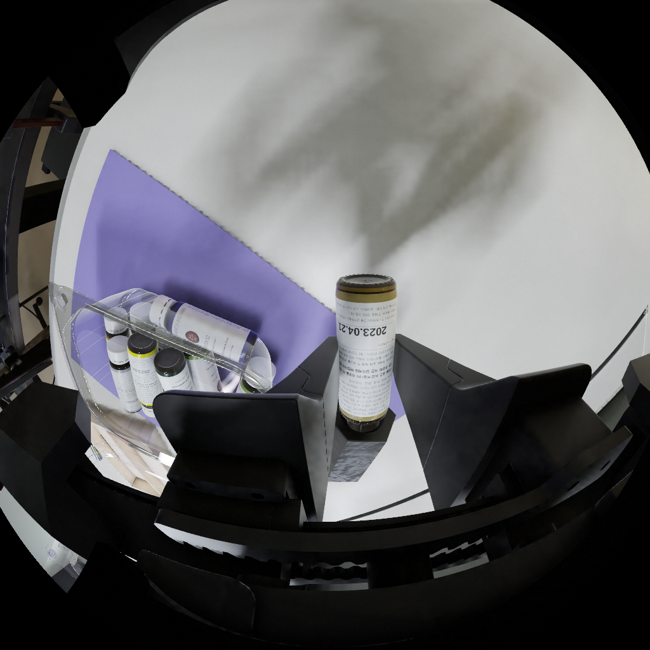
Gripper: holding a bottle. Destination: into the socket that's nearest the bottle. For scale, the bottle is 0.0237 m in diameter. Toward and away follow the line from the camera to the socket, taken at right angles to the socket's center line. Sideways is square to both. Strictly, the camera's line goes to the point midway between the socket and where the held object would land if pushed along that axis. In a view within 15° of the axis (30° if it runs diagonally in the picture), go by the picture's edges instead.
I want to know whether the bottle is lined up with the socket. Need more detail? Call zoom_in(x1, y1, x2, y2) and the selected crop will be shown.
zoom_in(220, 220, 530, 530)
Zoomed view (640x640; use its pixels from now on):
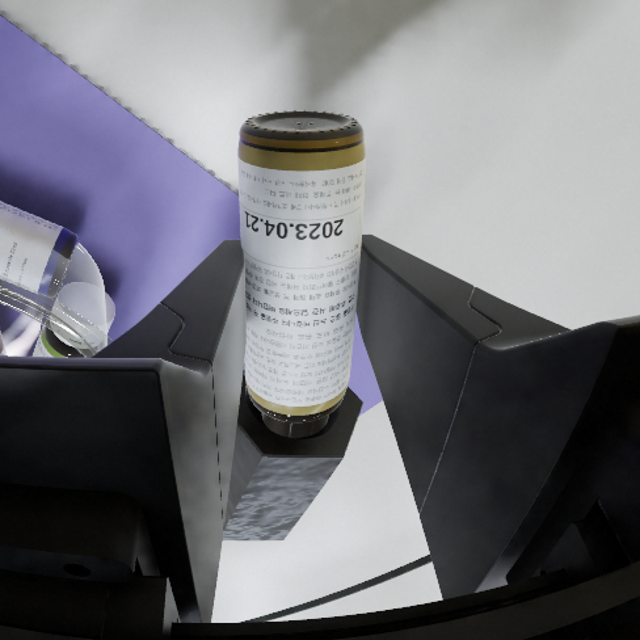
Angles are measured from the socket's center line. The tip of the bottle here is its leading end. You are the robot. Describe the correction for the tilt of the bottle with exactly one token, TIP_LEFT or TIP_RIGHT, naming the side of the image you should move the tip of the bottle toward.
TIP_LEFT
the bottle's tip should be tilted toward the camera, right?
no
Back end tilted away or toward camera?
away
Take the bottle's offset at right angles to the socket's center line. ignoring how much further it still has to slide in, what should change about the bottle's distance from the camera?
make it farther
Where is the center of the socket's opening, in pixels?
(293,399)
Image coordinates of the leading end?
(295,414)
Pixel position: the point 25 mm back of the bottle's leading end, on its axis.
(298,329)
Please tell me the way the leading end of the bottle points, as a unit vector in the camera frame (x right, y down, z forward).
[0.05, 0.93, 0.37]
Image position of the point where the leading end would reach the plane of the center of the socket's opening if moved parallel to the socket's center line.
(289,426)
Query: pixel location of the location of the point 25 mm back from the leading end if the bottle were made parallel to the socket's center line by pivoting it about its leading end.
(330,342)
